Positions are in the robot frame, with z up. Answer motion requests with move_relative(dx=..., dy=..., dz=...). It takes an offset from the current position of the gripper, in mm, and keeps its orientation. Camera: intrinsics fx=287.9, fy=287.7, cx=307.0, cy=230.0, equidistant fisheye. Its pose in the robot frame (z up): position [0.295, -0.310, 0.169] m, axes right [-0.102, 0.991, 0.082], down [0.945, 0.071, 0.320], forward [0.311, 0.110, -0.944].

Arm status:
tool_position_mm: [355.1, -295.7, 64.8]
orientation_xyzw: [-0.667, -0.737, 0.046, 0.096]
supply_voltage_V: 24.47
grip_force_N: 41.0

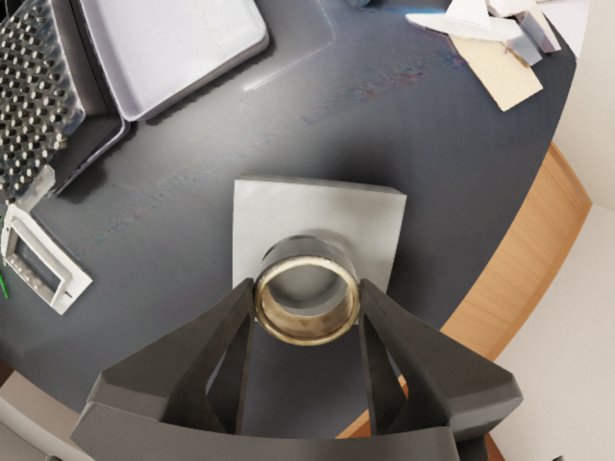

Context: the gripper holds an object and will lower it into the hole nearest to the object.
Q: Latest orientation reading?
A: [-0.667, -0.737, 0.046, 0.096]
